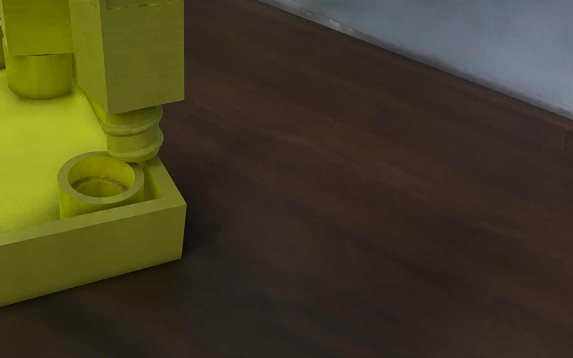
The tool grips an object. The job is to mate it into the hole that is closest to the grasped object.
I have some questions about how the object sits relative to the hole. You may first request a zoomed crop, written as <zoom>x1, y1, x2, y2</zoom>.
<zoom>0, 0, 330, 330</zoom>
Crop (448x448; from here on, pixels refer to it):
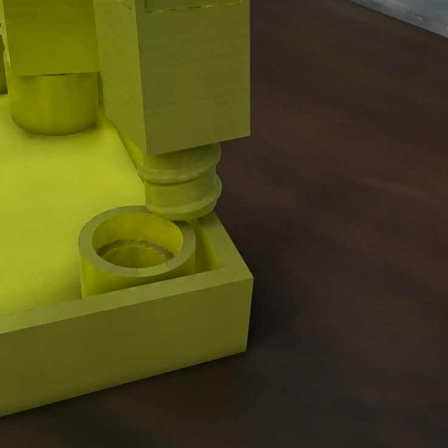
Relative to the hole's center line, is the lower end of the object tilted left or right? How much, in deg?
right, 4°
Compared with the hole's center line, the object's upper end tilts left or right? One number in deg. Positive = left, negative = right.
4
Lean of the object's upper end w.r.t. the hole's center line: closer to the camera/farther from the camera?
farther
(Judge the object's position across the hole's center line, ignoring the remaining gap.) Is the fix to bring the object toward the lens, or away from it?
Toward the lens, 12 mm.
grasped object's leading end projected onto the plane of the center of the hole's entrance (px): (181, 214)
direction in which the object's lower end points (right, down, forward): [-0.09, 0.85, 0.53]
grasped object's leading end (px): (181, 204)
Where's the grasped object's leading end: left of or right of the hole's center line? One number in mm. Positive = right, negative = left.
12
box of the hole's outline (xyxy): [91, 212, 182, 268]
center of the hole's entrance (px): (138, 239)
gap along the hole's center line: 4 mm
